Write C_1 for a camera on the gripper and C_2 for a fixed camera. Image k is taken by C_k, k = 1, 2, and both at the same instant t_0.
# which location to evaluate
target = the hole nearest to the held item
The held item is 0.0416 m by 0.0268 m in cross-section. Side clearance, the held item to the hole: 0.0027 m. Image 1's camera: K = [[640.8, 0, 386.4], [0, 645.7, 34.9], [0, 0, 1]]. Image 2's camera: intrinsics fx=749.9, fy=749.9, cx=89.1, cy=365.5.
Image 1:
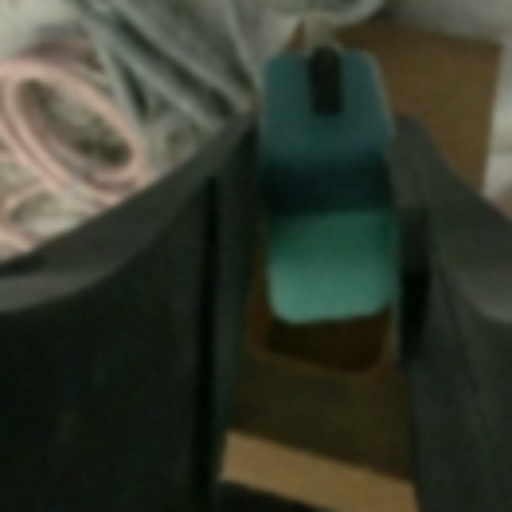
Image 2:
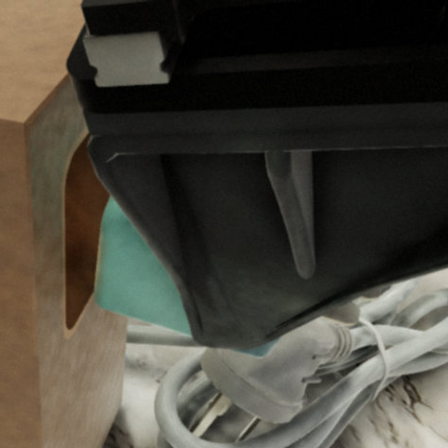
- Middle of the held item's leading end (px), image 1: (326, 252)
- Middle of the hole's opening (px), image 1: (335, 268)
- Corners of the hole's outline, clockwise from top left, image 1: (304, 182), (416, 206), (376, 380), (236, 343)
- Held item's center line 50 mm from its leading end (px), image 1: (323, 78)
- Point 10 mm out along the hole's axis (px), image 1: (335, 243)
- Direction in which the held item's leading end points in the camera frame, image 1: [-0.03, 0.88, 0.48]
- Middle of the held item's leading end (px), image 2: (110, 224)
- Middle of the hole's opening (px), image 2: (89, 223)
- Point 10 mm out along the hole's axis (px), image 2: (130, 232)
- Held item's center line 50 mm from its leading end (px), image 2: (318, 289)
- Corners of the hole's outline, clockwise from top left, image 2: (114, 97), (107, 265), (65, 341), (64, 165)
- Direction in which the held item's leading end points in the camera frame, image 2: [-0.95, -0.31, 0.08]
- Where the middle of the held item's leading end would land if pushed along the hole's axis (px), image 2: (93, 221)
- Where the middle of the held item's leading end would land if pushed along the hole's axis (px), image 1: (326, 262)
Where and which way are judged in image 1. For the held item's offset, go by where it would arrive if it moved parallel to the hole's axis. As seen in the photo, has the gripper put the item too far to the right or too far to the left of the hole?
It has put it too far to the left.
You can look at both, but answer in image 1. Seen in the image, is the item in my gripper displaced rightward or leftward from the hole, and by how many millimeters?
Leftward, 2.1 mm
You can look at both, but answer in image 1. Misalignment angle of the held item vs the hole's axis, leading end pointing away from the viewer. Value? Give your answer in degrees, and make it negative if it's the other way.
-8.9
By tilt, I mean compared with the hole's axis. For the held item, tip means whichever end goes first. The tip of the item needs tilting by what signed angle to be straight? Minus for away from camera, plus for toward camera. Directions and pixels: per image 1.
-8.9°
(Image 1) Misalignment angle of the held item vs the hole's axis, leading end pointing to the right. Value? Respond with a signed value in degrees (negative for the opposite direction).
0.4
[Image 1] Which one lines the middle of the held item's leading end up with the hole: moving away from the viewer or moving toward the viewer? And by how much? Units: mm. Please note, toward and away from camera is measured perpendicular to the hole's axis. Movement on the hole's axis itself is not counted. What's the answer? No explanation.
Toward, 1.7 mm
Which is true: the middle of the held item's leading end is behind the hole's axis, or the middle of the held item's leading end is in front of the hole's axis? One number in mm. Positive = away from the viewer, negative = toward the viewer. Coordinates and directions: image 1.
1.7
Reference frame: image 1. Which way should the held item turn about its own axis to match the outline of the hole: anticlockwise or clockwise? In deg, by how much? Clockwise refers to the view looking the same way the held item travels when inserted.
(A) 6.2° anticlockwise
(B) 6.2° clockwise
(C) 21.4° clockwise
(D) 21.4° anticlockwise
C
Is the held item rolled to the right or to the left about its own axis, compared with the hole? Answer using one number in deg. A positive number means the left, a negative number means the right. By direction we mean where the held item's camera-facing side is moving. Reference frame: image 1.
-21.4
